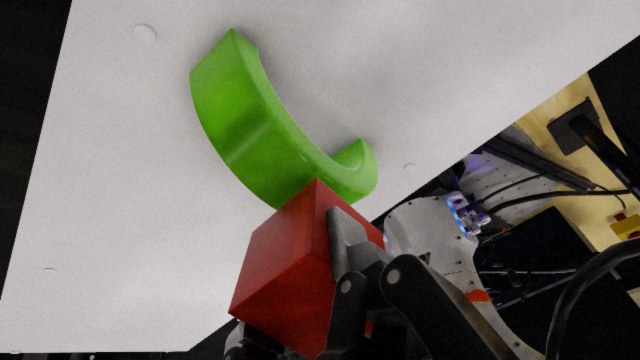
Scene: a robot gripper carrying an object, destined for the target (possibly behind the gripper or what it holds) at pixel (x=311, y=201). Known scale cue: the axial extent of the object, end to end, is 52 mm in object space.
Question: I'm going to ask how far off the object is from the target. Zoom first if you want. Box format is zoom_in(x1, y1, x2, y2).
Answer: zoom_in(190, 90, 460, 360)
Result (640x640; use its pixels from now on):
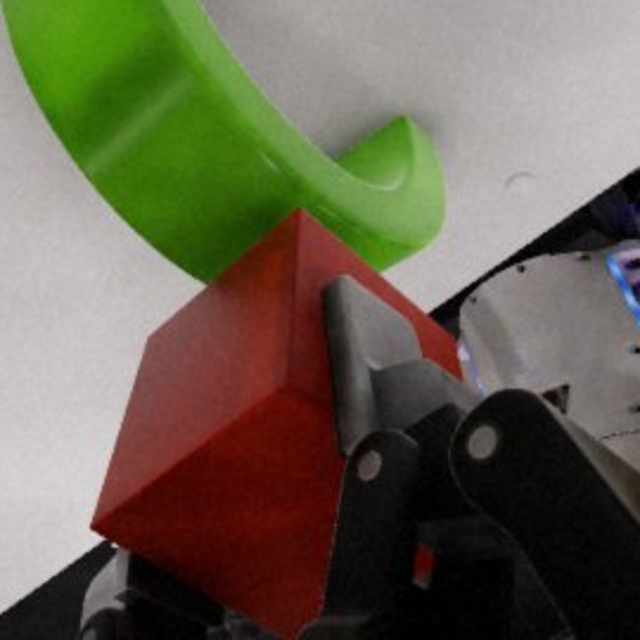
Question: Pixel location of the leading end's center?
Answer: [301, 337]
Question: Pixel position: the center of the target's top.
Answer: [287, 263]
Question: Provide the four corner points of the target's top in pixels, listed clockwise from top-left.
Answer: [193, 284], [319, 201], [382, 241], [261, 314]
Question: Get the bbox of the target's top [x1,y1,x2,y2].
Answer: [193, 201, 382, 314]
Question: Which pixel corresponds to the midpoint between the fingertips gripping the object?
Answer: [271, 368]
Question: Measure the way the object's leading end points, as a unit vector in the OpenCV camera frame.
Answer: [0.02, -0.53, 0.85]
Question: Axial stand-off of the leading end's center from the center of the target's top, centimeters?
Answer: 2.0 cm
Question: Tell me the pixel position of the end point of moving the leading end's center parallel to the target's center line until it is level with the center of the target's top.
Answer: [288, 267]
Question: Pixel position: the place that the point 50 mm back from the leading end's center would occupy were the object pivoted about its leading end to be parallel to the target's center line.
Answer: [342, 565]
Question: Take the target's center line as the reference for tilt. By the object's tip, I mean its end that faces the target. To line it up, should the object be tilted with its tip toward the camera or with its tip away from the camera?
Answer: Tilt it 21° with its tip toward the camera.
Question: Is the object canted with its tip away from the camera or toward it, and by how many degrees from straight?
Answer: Tip away from the camera, 21°
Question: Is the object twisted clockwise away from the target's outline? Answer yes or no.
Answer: No
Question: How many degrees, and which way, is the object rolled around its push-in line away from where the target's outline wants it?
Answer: 4° counterclockwise.
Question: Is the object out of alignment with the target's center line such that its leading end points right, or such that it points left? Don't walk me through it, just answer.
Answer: Right
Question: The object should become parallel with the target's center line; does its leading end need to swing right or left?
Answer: Left
